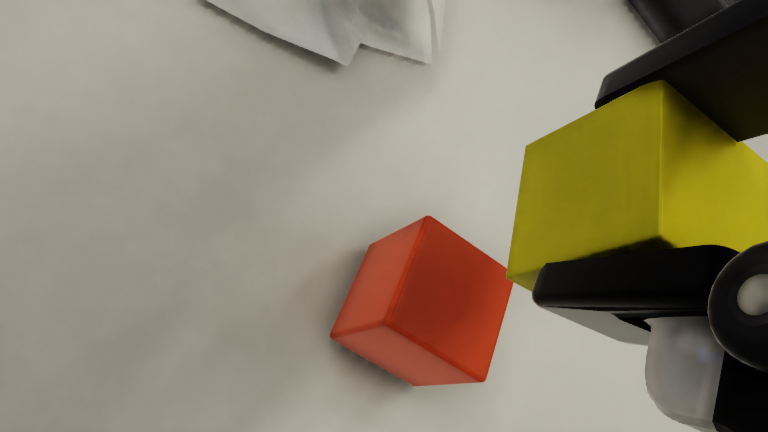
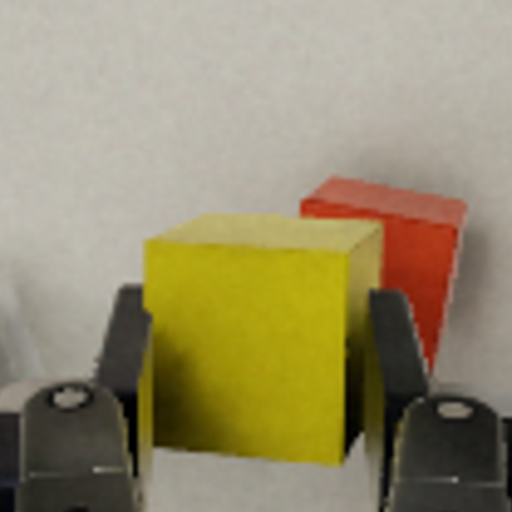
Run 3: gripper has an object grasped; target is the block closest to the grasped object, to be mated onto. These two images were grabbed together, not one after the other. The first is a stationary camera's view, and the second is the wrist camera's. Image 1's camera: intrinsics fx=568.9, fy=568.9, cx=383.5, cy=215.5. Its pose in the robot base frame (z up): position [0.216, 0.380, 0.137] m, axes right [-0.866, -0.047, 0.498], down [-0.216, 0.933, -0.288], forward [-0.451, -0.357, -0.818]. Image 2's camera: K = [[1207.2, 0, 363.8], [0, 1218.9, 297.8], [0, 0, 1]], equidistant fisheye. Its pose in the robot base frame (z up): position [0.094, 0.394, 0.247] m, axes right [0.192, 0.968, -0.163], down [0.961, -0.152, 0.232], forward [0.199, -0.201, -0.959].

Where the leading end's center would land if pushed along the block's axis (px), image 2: x=326, y=270
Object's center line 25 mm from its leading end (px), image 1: x=692, y=203
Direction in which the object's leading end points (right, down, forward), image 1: [-0.53, 0.28, 0.80]
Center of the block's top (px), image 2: x=365, y=289
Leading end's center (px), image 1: x=570, y=240
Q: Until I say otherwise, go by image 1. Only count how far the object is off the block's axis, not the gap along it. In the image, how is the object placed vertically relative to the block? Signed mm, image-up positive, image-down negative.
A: +4.1 mm
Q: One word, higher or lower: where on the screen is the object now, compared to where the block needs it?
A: higher
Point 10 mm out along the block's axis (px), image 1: x=485, y=288
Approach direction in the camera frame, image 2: [0.16, -0.23, 0.96]
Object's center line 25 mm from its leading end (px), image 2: x=251, y=346
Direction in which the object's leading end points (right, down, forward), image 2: [0.17, -0.20, 0.97]
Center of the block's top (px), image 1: x=457, y=296
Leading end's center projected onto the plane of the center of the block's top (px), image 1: x=473, y=272
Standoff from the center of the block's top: 30.4 mm
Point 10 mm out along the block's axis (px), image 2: x=356, y=302
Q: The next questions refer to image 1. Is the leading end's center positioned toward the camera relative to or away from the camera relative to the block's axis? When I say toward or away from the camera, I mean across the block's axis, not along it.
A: Away
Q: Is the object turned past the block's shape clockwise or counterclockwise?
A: counterclockwise
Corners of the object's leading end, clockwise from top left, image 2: x=205, y=211, x=383, y=221, x=376, y=407, x=204, y=392
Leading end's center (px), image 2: x=290, y=309
